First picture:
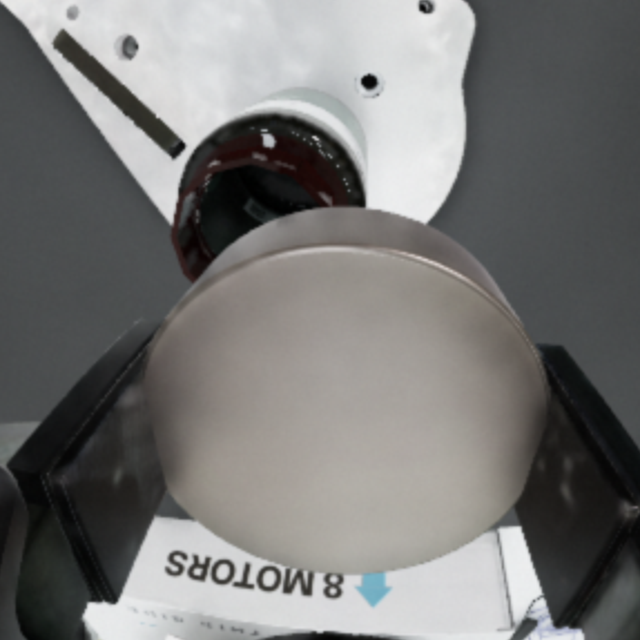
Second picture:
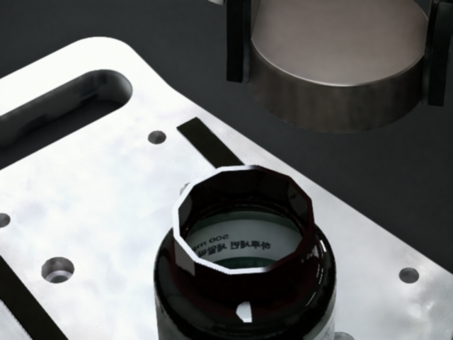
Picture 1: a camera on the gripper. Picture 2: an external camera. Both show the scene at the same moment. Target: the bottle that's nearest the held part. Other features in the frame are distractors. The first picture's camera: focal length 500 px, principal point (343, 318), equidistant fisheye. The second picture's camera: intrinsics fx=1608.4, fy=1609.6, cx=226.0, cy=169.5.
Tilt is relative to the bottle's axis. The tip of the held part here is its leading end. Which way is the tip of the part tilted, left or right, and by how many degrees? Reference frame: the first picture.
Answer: Right, 2 degrees
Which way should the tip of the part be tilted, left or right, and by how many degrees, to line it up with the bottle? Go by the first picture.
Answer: Left, 2 degrees
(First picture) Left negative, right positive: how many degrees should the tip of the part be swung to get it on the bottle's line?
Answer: -2°
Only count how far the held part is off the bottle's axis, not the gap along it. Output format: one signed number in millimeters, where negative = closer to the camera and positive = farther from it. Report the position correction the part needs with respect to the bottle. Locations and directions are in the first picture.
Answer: 14
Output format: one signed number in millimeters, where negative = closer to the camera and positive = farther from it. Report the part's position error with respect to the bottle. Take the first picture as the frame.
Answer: -14
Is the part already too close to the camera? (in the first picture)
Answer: Yes
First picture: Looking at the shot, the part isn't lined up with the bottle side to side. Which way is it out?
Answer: Right
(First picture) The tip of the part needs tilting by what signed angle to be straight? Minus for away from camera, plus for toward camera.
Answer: +6°
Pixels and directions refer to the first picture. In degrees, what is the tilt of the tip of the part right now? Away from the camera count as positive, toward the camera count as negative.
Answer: +6°
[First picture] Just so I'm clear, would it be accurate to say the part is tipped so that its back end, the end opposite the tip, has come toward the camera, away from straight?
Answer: Yes
